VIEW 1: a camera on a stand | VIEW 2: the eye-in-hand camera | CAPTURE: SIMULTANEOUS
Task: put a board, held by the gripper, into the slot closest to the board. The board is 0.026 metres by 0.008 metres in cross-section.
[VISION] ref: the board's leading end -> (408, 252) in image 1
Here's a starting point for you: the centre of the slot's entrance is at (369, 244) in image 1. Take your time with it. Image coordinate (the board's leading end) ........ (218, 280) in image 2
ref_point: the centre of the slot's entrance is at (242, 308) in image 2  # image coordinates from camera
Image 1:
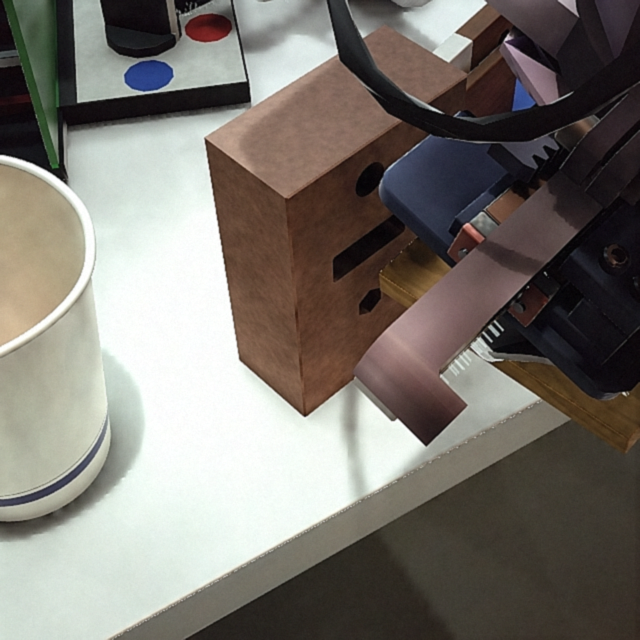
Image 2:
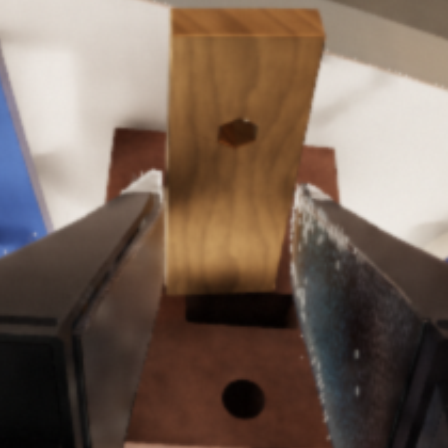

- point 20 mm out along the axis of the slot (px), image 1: (422, 282)
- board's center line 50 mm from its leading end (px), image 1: (556, 347)
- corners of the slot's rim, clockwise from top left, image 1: (332, 258), (405, 205), (405, 230), (333, 283)
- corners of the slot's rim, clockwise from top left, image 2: (186, 286), (297, 294), (299, 329), (185, 322)
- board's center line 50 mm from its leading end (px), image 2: (233, 140)
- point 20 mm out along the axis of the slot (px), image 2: (255, 264)
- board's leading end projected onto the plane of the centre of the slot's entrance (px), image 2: (214, 298)
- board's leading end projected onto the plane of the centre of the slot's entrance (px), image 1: (387, 236)

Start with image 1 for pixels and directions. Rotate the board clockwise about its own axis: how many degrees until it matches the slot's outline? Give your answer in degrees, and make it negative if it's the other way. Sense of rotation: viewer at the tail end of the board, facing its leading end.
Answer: 5.2

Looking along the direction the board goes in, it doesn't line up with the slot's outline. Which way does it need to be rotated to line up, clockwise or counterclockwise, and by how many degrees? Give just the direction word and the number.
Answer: clockwise 5.2

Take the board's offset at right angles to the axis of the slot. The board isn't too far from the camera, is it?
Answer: Yes, it is.

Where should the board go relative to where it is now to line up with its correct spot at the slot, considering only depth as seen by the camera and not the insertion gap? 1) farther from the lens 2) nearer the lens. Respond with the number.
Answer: 2

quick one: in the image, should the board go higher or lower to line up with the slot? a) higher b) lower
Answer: b

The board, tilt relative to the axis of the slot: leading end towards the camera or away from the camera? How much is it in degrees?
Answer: towards, 2.4°
